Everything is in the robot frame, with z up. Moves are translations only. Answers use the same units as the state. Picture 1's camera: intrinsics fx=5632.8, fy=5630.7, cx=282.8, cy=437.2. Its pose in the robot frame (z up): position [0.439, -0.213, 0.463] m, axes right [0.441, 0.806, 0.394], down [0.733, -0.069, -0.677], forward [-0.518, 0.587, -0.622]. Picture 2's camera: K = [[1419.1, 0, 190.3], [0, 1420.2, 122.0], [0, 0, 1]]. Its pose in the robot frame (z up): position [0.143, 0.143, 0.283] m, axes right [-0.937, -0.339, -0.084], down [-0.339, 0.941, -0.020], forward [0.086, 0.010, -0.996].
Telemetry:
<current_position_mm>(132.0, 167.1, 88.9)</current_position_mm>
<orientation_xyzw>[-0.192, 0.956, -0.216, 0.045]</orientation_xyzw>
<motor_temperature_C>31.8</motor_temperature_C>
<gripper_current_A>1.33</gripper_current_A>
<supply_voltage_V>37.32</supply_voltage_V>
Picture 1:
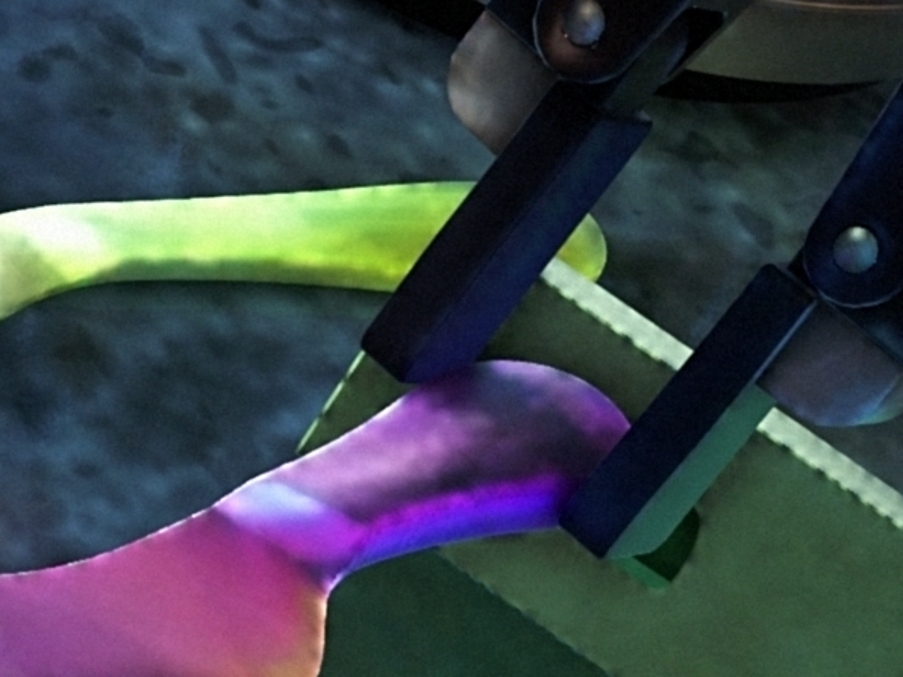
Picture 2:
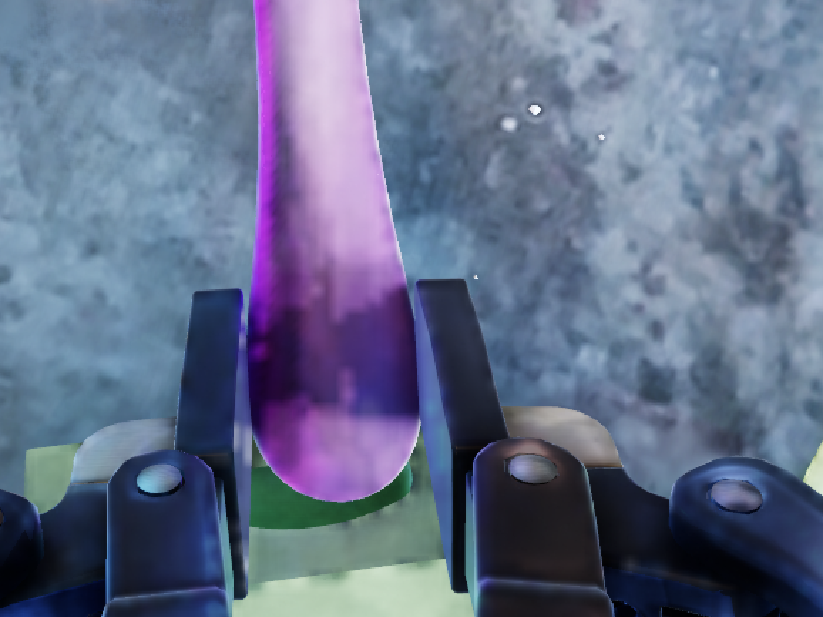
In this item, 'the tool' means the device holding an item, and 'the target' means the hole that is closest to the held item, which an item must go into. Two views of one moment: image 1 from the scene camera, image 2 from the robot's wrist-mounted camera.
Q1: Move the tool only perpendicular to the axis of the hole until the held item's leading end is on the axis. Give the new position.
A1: (137.3, 166.6, 84.5)
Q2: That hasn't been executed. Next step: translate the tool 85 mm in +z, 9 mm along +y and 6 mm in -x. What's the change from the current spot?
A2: (-6.0, 9.0, 85.0)
